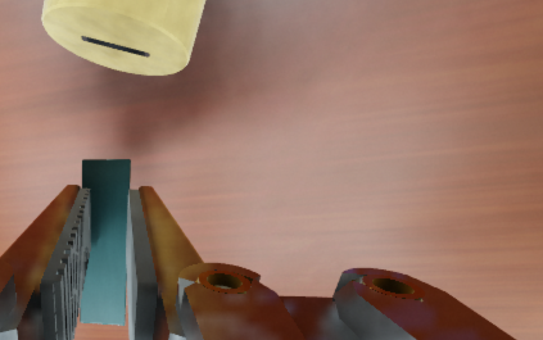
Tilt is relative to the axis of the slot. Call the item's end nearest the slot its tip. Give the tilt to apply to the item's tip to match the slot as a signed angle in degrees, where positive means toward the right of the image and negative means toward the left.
+12°

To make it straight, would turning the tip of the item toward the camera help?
Yes

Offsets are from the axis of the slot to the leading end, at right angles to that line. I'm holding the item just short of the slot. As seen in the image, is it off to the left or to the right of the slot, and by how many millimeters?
To the right, 4.6 mm

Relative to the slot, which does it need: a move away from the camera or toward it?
toward

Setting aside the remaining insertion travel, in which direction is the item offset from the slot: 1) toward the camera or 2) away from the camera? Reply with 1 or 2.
2
